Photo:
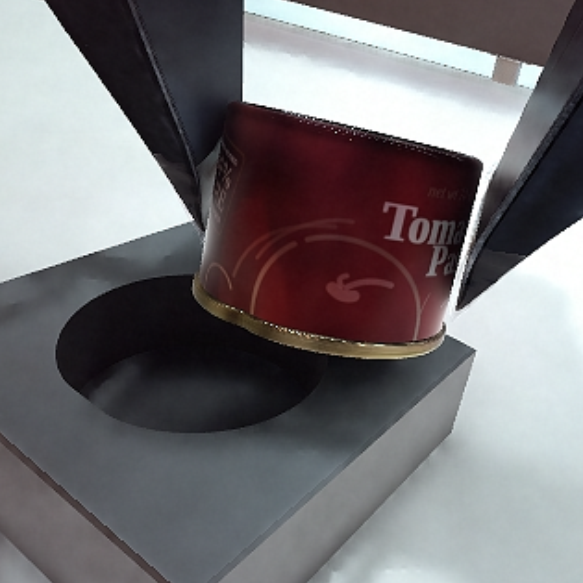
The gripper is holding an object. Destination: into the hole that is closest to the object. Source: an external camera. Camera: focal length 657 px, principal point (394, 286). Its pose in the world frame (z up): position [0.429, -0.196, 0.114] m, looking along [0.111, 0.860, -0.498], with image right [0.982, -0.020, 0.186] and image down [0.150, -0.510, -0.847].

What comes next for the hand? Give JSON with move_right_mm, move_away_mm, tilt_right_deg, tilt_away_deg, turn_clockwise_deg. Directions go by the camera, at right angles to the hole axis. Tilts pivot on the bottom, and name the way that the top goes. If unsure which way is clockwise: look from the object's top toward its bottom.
{"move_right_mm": -24.7, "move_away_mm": -1.9, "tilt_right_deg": -5, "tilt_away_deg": -16, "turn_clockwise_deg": 0}

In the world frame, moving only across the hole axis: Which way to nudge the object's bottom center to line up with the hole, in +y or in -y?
-y

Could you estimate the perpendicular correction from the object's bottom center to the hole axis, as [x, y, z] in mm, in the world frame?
[-24.4, -4.2, 0.0]

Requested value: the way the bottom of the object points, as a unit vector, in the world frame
[-0.06, -0.28, -0.96]

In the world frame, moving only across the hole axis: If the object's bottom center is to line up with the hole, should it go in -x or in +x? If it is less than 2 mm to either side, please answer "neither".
-x

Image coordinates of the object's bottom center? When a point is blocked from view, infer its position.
(321, 309)

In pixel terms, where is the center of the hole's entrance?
(200, 341)

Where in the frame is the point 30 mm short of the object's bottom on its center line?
(350, 172)

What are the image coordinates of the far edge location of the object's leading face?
(313, 276)

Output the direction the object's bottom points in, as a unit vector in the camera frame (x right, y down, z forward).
[-0.23, 0.95, 0.24]

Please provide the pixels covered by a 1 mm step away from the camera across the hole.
2.8

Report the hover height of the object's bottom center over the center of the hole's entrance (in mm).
9.8 mm

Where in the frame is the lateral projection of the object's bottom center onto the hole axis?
(201, 303)

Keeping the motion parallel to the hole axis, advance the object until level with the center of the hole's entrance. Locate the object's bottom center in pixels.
(315, 345)
